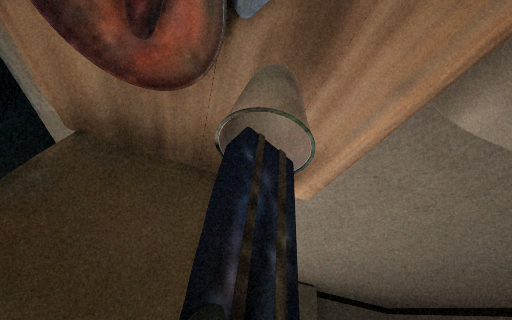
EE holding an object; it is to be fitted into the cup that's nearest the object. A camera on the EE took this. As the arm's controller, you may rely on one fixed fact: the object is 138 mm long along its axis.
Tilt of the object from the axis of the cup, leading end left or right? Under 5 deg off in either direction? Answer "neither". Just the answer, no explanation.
neither
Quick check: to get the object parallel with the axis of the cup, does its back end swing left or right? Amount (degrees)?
2 deg left
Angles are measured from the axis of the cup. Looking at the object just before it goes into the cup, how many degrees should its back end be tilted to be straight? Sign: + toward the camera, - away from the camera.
-8°
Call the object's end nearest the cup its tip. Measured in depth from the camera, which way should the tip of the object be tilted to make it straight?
Toward the camera
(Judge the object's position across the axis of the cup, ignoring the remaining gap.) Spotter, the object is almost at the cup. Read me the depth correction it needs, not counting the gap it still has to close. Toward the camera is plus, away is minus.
-21 mm
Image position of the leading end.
(260, 152)
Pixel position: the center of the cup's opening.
(263, 150)
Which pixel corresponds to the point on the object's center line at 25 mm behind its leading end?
(258, 173)
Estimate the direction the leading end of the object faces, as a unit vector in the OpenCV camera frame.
[0.11, -0.68, 0.73]
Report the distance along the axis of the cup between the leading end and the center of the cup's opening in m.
0.022 m
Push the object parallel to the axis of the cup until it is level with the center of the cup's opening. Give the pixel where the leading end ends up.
(263, 136)
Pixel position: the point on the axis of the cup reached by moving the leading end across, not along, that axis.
(260, 166)
